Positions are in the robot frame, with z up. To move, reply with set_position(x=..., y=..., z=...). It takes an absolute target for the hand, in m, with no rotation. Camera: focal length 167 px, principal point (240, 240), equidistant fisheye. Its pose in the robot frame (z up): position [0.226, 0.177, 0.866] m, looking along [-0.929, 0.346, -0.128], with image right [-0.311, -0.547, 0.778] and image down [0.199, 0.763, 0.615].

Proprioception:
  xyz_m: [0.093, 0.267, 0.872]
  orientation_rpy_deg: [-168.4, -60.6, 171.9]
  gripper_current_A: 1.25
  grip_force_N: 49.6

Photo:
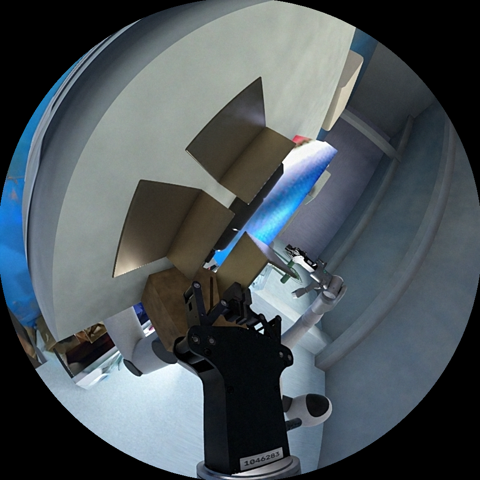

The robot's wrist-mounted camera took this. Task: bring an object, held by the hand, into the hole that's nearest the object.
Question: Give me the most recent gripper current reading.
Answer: 1.25 A
